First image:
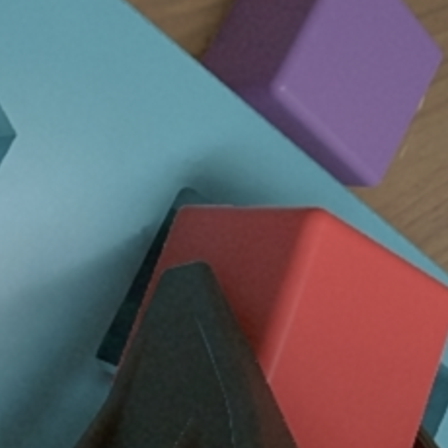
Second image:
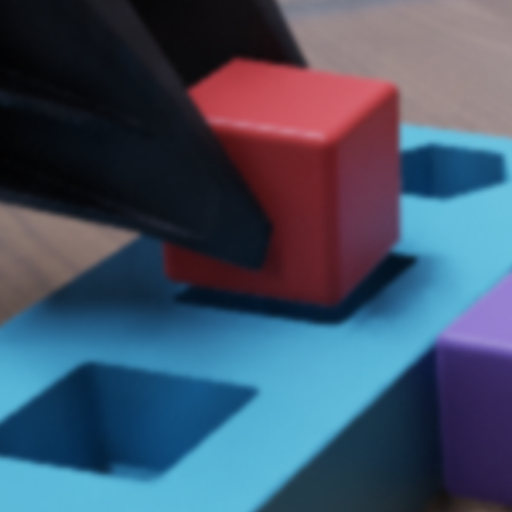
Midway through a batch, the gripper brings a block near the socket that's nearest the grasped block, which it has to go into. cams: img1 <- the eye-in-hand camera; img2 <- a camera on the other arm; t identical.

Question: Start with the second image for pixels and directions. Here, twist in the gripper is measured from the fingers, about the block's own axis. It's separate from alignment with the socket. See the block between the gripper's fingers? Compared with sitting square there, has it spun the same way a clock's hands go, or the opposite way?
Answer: It has spun the opposite way to a clock's hands, by 2°.
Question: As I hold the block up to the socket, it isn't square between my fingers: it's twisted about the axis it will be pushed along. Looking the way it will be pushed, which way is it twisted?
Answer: Counterclockwise
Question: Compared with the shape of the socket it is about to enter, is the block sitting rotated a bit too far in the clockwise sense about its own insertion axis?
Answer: No
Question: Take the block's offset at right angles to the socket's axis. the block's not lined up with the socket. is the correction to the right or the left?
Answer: to the right
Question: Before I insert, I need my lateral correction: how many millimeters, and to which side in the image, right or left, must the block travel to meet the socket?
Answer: 2.3 mm, right
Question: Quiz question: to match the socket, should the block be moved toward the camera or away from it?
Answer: Toward it
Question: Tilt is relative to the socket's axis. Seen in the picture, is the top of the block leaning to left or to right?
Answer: right
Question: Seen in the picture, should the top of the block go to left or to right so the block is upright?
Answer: left
